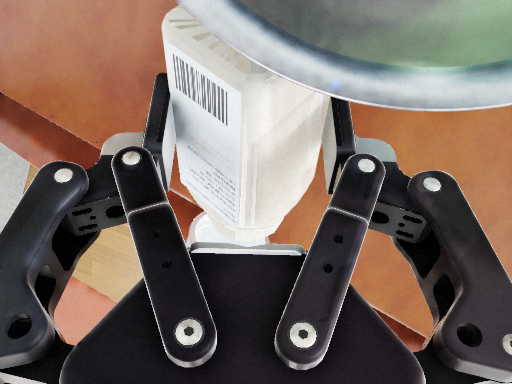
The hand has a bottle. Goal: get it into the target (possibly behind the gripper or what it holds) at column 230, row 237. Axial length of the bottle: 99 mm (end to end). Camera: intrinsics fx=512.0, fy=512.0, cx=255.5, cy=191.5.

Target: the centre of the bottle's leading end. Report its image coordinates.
[245, 208]
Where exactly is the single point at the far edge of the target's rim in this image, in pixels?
[240, 214]
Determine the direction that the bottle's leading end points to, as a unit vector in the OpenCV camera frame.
[-0.04, 0.60, 0.80]
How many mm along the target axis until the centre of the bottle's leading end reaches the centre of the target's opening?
24.5 mm
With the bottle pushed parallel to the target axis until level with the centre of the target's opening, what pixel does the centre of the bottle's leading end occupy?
[231, 244]
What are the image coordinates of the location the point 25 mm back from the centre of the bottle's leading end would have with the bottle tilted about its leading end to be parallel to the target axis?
[262, 167]
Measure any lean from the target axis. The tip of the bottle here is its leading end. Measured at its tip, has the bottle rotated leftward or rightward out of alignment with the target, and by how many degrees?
Rightward, 11°
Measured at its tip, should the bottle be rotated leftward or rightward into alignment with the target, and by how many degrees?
Leftward, 11°
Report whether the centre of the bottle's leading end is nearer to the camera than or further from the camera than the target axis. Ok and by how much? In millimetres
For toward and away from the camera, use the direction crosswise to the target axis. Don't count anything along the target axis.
Nearer, 3.9 mm
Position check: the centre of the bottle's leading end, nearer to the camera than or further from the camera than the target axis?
Nearer
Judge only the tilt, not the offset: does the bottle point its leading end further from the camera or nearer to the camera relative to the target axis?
Further
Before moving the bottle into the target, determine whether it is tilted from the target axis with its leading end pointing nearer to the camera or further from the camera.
Further
